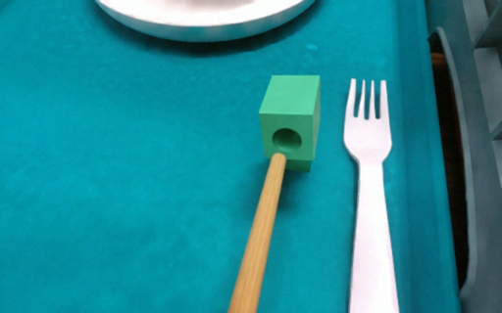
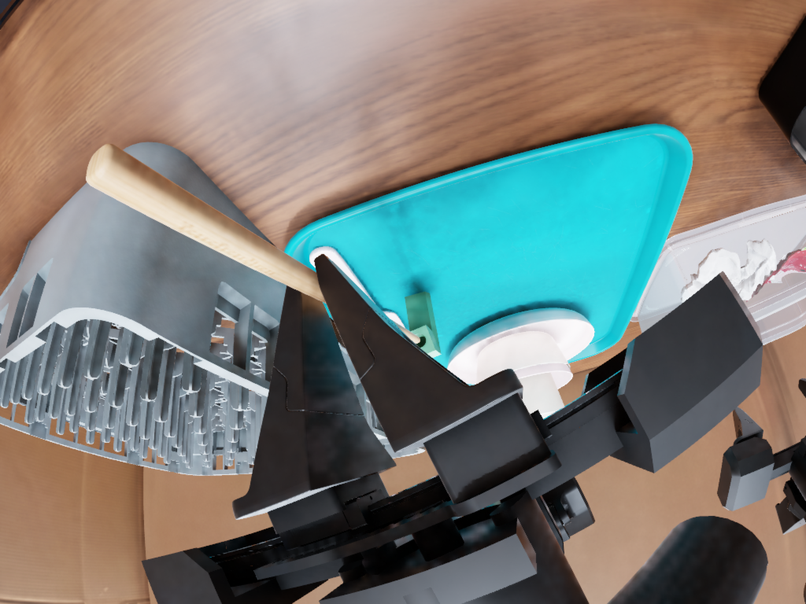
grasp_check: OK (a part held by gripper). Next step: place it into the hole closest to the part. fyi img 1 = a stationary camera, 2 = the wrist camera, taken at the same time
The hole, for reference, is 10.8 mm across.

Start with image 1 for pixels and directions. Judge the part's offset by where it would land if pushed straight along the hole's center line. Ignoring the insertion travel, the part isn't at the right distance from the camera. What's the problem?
It's too close to the camera.
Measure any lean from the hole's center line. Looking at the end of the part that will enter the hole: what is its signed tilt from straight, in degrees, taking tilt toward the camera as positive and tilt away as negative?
-2°
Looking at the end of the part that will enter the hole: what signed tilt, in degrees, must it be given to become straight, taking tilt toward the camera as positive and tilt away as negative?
2°
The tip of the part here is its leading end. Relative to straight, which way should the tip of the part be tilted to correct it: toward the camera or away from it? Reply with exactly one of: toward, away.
toward
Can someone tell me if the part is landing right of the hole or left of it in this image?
It's landing left of it.
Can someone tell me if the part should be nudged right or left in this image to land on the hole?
It should be nudged right.
